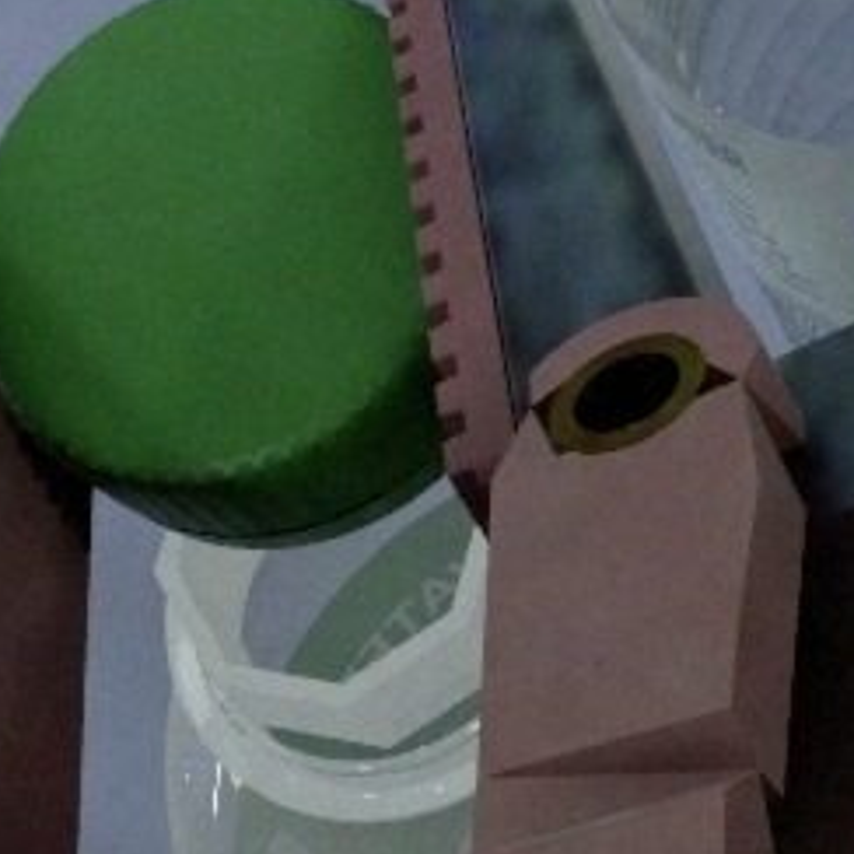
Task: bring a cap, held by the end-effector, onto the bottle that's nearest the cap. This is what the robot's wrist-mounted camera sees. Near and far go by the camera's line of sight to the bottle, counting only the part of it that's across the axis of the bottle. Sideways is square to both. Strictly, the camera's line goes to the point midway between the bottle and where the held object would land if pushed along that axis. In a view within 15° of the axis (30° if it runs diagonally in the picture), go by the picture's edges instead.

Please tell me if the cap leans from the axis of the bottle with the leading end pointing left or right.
right
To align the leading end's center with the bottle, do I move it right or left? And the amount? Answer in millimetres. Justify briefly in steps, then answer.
Leading end at x=287, y=291, bottle at x=328, y=528
Gap along the axis ≈ 29.0 mm
Pushed straight on, it lands at x=459, y=492
Its miss has a component of 121.0 px right
Scale that way ≈ 15.94 px/mm
Offset = 121.0 / 15.94 = 7.6 mm
So: left, 7.6 mm
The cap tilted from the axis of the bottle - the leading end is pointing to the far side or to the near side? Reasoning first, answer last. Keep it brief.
If it were straight, the cap would be seen about 35° from end-on
It's seen about 29° from end-on
Its rear end leans 35 - 29 = 6° to the near side, so its leading end points to the far side
So: far side
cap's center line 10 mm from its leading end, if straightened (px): x=217, y=208
